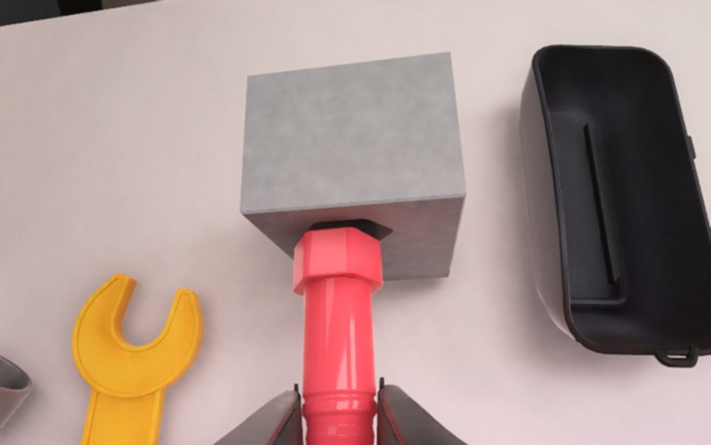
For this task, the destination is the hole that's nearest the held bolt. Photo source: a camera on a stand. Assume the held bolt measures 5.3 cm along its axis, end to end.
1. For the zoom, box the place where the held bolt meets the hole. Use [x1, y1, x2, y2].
[160, 95, 510, 445]
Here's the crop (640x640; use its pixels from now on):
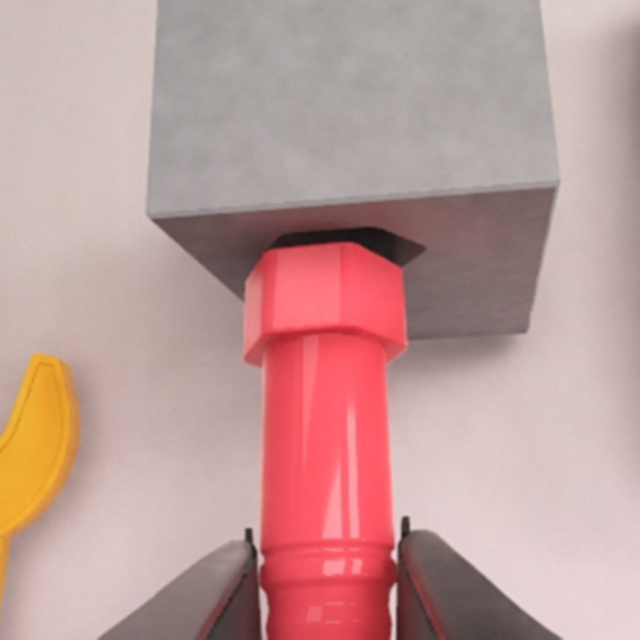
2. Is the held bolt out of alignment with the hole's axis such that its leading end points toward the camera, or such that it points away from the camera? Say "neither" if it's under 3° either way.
Away
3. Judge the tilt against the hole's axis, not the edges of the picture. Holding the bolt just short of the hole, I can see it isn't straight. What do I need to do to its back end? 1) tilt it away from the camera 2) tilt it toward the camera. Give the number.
1
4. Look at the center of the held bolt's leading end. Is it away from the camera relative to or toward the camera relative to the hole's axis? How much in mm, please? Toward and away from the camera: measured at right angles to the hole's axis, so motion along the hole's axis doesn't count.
2 mm toward
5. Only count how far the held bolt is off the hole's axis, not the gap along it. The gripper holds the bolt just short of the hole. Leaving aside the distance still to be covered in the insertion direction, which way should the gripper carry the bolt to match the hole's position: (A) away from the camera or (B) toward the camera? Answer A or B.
A
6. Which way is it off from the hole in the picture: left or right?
Left
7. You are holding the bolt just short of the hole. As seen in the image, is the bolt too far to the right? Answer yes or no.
No
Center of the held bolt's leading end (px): (323,275)
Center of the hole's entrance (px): (342,254)
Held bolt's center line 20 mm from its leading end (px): (325,427)
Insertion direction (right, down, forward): [-0.03, -0.95, 0.32]
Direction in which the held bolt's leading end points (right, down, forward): [-0.03, -0.89, 0.46]
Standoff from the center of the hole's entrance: 3 mm
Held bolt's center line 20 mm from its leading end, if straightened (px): (325,432)
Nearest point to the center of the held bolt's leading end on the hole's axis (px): (342,278)
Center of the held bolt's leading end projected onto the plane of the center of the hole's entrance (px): (322,251)
